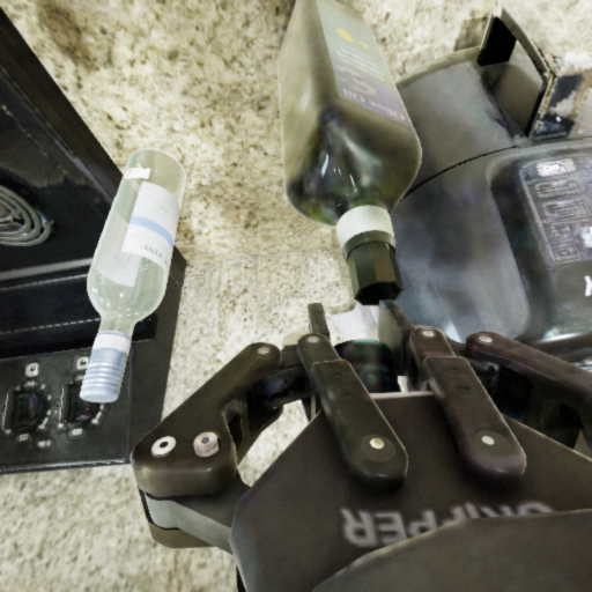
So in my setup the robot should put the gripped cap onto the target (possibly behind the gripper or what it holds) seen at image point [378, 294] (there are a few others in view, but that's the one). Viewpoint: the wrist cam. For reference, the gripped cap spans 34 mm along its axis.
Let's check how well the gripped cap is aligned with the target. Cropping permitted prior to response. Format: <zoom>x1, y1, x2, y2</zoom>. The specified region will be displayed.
<zoom>260, 230, 460, 430</zoom>
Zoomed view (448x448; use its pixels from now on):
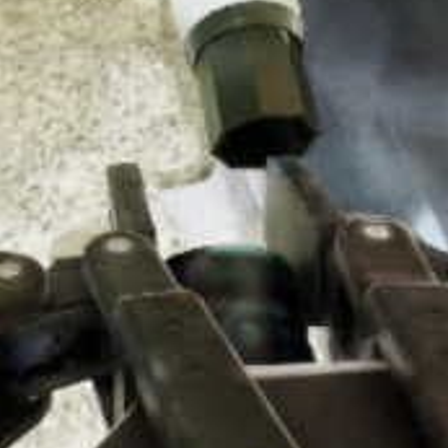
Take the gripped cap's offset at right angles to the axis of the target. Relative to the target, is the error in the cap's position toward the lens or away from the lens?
Toward the lens
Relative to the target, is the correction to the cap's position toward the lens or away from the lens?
Away from the lens
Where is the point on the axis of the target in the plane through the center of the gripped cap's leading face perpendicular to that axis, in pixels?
[296, 282]
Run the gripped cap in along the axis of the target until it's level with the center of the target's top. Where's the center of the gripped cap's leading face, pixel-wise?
[194, 143]
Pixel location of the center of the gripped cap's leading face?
[217, 284]
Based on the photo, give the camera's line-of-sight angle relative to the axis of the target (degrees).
59
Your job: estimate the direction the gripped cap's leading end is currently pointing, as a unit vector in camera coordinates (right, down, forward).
[-0.04, -0.76, 0.65]
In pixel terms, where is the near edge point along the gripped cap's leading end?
[206, 245]
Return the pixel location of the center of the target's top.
[265, 143]
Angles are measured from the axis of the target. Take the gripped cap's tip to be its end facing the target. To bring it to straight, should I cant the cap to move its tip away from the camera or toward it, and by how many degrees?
Tip toward the camera, 8°
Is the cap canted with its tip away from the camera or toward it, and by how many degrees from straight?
Tip away from the camera, 8°
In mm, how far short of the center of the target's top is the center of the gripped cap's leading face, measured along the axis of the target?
35 mm
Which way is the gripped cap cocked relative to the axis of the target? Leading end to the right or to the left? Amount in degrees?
1° left
